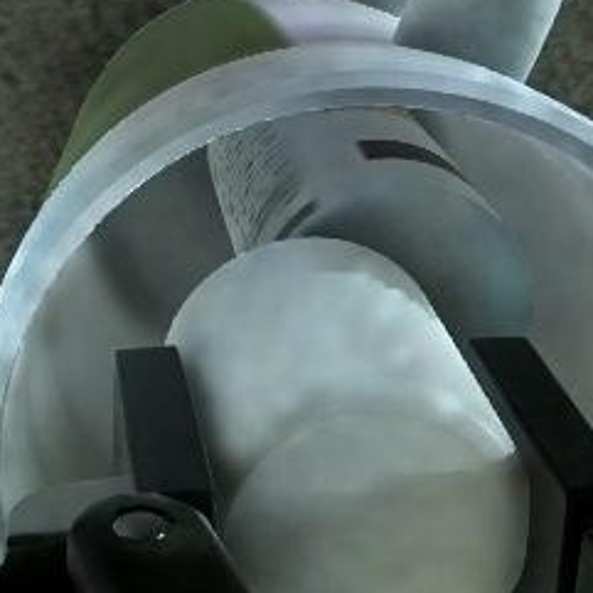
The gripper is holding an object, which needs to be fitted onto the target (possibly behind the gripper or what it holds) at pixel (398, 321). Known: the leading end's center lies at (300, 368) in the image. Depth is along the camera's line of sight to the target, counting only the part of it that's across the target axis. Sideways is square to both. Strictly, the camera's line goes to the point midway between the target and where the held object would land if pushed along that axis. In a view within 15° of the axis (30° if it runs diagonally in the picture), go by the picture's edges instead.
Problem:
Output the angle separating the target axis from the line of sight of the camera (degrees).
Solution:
25.2
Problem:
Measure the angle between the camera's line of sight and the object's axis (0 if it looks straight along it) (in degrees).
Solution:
26.8
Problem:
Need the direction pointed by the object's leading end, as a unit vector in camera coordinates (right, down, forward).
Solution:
[-0.06, -0.33, 0.94]
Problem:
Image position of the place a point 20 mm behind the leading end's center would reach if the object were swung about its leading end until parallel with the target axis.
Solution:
(325, 444)
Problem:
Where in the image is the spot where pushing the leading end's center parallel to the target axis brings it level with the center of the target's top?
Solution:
(295, 352)
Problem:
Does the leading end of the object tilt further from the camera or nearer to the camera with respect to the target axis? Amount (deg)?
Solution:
1.4 degrees nearer
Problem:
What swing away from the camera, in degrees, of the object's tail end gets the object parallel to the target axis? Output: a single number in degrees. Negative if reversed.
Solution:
-1.4
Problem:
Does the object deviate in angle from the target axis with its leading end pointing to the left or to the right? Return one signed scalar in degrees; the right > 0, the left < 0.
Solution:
-1.0
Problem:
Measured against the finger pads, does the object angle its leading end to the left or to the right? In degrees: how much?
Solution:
0.5 degrees right
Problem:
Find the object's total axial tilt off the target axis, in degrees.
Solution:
1.7
